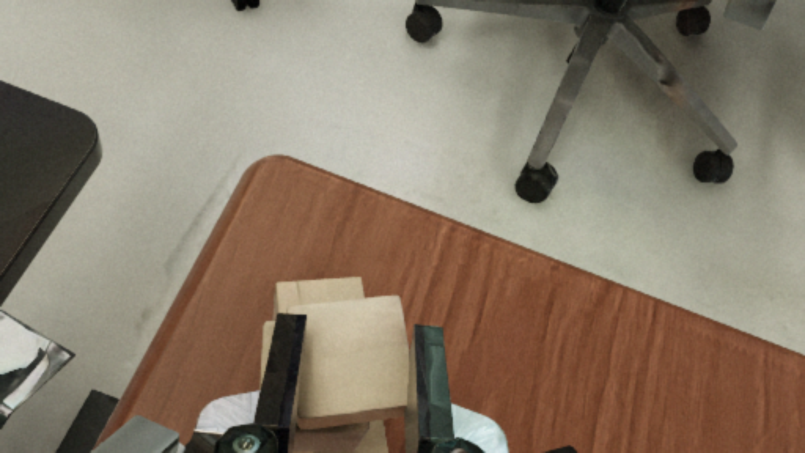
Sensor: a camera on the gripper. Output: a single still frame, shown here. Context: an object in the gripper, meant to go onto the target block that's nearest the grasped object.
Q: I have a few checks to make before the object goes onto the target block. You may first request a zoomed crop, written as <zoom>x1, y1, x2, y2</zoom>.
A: <zoom>130, 113, 470, 453</zoom>
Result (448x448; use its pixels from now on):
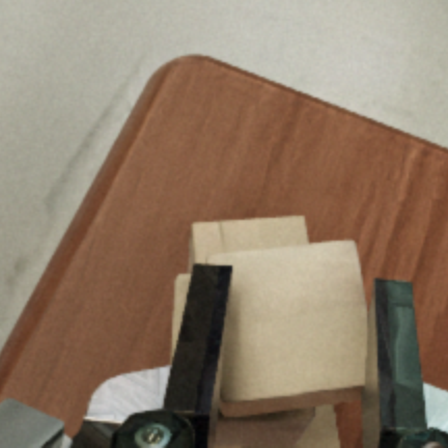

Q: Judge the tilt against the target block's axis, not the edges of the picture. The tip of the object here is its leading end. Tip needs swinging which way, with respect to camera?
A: Toward the camera.

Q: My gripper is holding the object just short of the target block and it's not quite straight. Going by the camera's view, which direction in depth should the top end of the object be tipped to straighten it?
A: Away from the camera

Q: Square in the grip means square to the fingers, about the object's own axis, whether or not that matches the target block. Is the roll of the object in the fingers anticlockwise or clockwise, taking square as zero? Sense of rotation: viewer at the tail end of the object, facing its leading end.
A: Anticlockwise

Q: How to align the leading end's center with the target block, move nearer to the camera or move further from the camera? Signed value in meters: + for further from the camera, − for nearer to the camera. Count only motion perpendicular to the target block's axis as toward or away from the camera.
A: -0.0030

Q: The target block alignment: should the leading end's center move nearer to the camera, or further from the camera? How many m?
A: Nearer, 0.0030 m

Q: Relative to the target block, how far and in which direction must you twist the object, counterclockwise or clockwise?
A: Twist it 6.6° clockwise.

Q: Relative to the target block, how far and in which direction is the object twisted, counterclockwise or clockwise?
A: It's twisted 6.6° counterclockwise.

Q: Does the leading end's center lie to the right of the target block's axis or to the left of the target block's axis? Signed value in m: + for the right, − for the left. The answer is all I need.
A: 0.0076

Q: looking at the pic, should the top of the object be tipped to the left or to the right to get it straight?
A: right

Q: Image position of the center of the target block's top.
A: (244,343)

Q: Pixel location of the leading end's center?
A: (287,337)

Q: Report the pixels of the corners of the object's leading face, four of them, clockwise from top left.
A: (206,277), (348,262), (370,399), (219,420)

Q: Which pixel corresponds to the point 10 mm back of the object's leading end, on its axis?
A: (289,323)

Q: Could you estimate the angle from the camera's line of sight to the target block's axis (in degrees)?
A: 17.4°

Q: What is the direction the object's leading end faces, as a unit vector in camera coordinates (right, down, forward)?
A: [-0.11, 0.46, 0.88]

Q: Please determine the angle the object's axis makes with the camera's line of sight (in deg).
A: 15.9°

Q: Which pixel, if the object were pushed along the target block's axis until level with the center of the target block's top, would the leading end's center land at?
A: (283,344)

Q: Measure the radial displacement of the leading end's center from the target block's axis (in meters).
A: 0.0081 m
